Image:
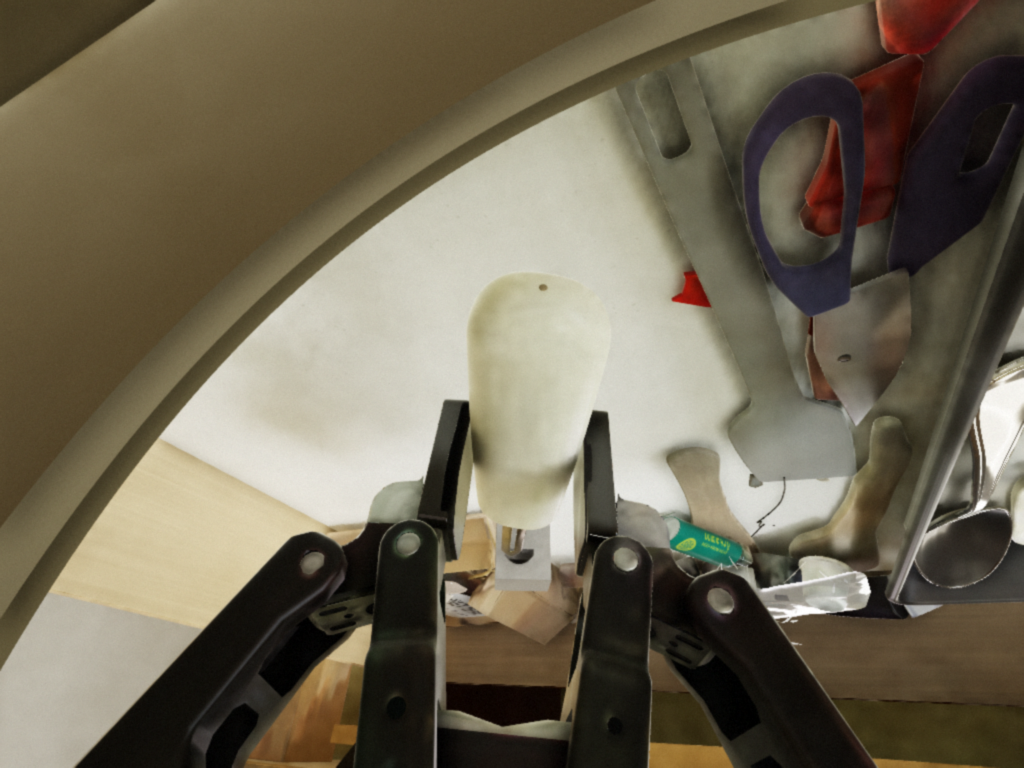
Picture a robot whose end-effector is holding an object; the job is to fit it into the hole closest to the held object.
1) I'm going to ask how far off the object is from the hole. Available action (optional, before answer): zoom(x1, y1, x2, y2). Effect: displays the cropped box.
zoom(450, 510, 550, 610)
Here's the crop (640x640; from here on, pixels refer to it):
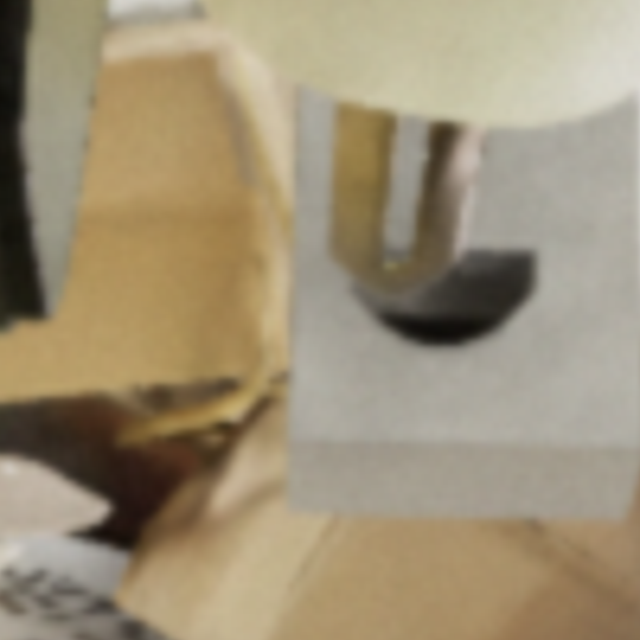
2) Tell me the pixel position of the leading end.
[391, 293]
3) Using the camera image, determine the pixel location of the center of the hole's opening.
[442, 297]
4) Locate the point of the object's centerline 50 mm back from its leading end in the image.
[421, 77]
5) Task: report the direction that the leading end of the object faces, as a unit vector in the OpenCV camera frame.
[-0.04, 0.55, 0.84]
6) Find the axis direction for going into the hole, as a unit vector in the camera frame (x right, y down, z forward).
[-0.03, 0.57, 0.82]
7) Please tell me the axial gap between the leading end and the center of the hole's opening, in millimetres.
9 mm
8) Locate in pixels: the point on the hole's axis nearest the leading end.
[447, 261]
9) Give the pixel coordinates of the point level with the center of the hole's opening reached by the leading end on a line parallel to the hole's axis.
[388, 328]
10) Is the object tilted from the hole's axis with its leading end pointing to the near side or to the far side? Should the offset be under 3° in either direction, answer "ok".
ok
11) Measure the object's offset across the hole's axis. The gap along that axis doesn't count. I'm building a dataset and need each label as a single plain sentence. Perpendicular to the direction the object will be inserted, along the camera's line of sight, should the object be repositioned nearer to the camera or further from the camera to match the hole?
It should be repositioned further from the camera.
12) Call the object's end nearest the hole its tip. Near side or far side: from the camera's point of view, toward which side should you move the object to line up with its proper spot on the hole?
Far side
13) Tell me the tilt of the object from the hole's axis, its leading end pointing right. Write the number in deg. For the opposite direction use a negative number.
-1
